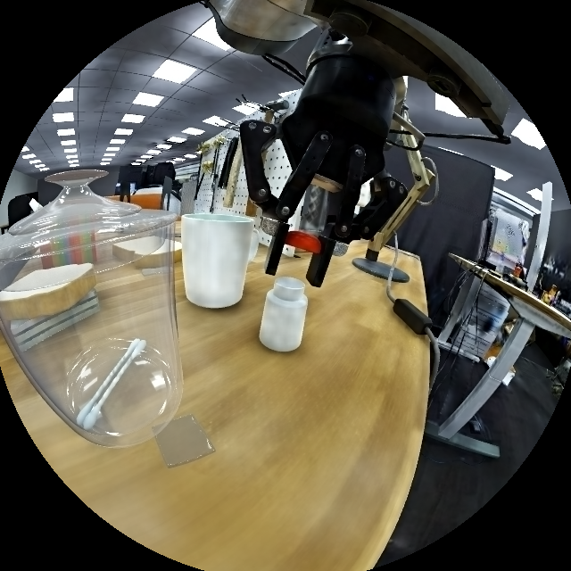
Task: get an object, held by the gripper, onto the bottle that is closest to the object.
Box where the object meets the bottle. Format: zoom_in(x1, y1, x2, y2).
zoom_in(250, 220, 350, 320)
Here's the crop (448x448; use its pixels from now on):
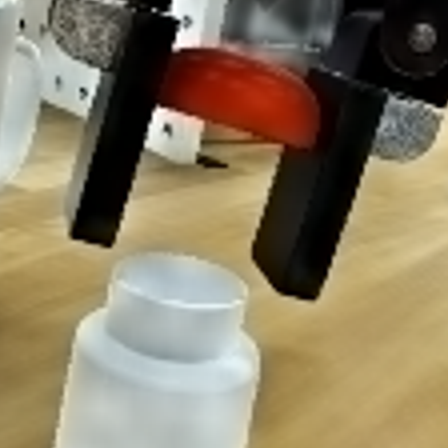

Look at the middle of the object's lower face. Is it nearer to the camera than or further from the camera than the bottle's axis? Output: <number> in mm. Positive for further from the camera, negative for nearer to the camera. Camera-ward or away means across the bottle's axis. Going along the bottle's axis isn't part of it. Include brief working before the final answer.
Lower end at x=226, y=126, bottle at x=181, y=276
Gap along the axis ≈ 22.4 mm
Pushed straight on, it lands at x=203, y=250
Its miss has a component of 29.4 px further from the camera
Scale that way ≈ 2.02 px/mm
Offset = 29.4 / 2.02 = 14.6 mm
Answer: 14.6

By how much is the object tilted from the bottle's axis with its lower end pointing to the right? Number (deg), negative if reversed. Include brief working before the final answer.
Lower end at x=226, y=126
10 mm back along its center line: x=243, y=68
If it were straight, that would be at x=237, y=67
The difference has a component of 6.6 px to the right
At about 6.06 px/mm, that's 6.6 / 6.06 = 1.1 mm
Its back end leans asin(1.1 / 10) = 6° that way, so its lower end points to the left
Answer: -6

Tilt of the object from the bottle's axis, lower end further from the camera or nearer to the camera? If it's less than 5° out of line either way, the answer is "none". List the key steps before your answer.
If it were straight, the object would be seen about 79° from end-on
It's seen about 89° from end-on
Its back end leans 89 - 79 = 10° further from the camera, so its lower end points nearer to the camera
Answer: nearer

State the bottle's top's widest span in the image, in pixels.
137 px

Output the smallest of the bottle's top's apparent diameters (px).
48 px

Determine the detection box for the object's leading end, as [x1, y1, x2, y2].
[140, 101, 311, 152]
